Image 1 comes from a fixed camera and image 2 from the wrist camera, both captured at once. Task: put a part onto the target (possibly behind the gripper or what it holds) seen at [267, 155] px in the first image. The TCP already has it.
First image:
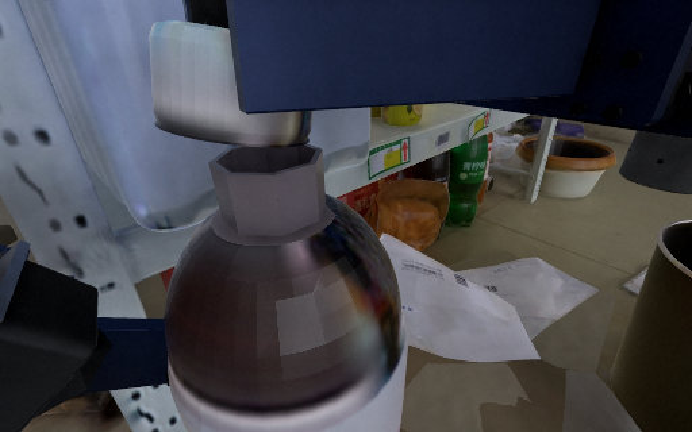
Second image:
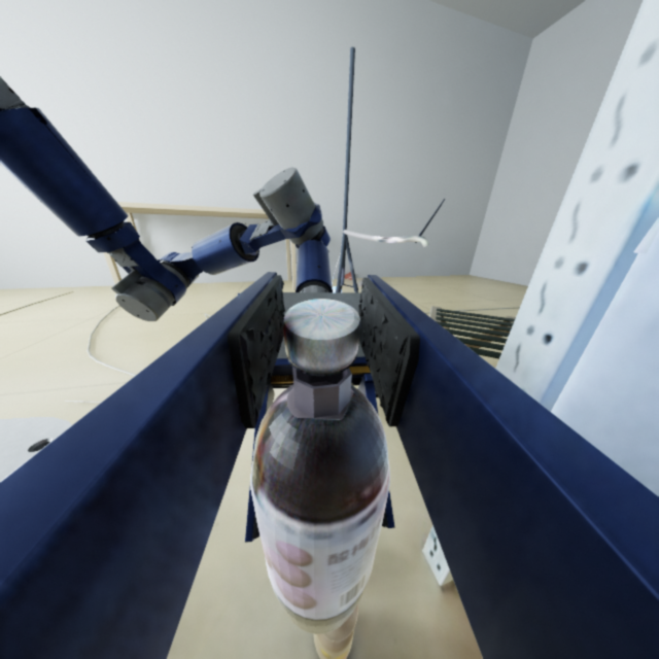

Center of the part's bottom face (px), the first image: (237, 129)
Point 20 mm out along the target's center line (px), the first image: (254, 62)
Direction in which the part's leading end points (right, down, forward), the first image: [-0.16, 0.91, 0.37]
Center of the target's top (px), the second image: (321, 369)
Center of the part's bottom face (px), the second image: (321, 349)
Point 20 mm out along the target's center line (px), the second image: (321, 327)
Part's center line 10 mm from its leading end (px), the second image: (321, 331)
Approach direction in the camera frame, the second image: [-0.02, 0.92, 0.39]
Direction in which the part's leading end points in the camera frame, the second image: [-0.02, 0.81, 0.58]
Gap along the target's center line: 6.8 mm
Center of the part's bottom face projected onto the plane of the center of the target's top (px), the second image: (321, 362)
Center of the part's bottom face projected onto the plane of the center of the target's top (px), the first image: (243, 159)
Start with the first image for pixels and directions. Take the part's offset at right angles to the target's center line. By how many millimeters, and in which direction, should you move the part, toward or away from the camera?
1.3 mm away from the camera
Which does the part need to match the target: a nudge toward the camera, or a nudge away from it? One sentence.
It needs a nudge away from the camera.
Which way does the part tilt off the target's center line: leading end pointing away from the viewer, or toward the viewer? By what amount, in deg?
2.7 degrees toward
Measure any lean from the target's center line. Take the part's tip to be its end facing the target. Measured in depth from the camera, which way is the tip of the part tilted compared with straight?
Toward the camera
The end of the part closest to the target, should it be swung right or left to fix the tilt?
It should be swung right.
